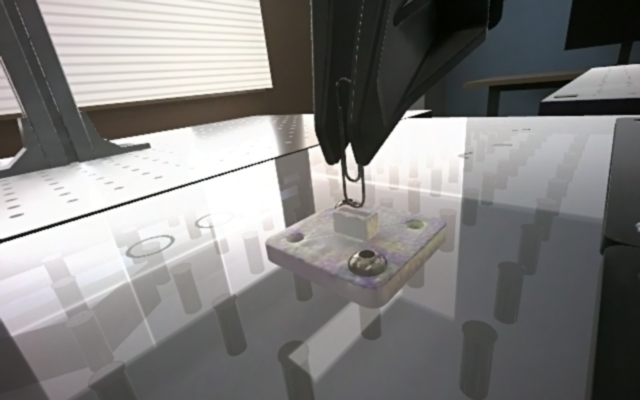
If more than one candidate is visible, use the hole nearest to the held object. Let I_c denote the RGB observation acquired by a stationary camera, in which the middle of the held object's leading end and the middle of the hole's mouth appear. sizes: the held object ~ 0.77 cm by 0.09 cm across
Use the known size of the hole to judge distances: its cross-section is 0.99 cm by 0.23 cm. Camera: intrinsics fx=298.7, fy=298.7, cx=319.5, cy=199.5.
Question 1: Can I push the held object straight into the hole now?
No. Twist the held object 3° counterclockwise, as seen from its top. Move the held object 0.6 mm closer to the camera. Then slide it straight in.

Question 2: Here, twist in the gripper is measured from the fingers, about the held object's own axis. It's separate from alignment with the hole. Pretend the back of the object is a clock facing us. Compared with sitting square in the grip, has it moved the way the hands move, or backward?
It has moved the way the hands move, 17°.

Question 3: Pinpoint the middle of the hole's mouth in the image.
(354, 211)

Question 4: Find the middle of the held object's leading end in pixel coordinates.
(355, 208)

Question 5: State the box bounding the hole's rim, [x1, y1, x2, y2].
[338, 207, 370, 216]

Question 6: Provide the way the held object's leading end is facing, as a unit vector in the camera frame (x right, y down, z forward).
[0.11, 0.93, 0.35]

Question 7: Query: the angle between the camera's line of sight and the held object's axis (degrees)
67°

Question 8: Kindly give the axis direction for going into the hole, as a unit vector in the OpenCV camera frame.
[0.11, 0.93, 0.35]

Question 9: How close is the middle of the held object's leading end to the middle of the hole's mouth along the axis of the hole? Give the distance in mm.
0.9 mm

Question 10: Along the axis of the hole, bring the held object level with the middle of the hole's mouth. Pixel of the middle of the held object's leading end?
(355, 210)

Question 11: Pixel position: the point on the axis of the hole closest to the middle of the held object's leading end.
(353, 208)
